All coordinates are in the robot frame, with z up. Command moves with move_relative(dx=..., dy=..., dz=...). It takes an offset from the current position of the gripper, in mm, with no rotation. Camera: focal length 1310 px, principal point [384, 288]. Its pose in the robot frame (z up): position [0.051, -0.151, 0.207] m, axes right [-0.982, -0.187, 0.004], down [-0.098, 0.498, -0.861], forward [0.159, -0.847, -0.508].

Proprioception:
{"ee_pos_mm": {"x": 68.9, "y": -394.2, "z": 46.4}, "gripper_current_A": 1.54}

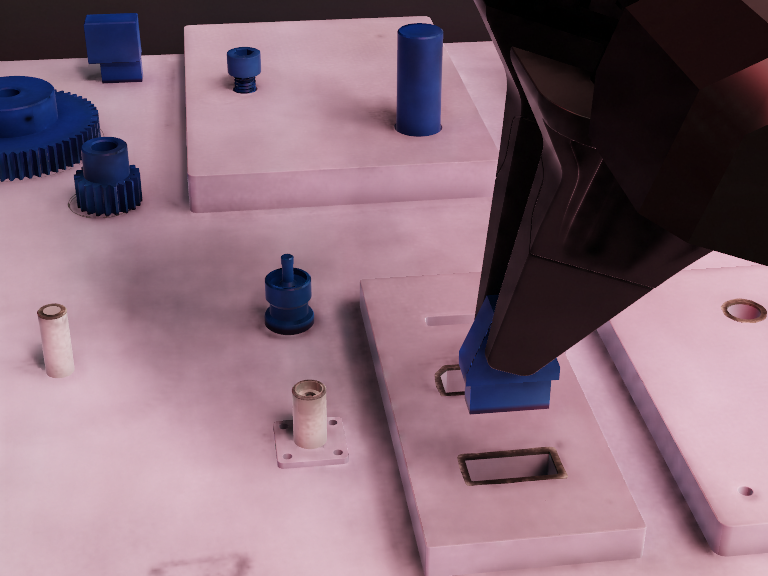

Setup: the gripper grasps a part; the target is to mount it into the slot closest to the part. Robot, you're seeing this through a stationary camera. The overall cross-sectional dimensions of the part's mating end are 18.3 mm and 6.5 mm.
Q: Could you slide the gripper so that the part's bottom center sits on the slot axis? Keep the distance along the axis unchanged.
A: move_relative(dx=-2.0, dy=0.5, dz=0.0)
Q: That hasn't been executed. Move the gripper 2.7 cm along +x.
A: move_relative(dx=27.0, dy=0.0, dz=0.0)
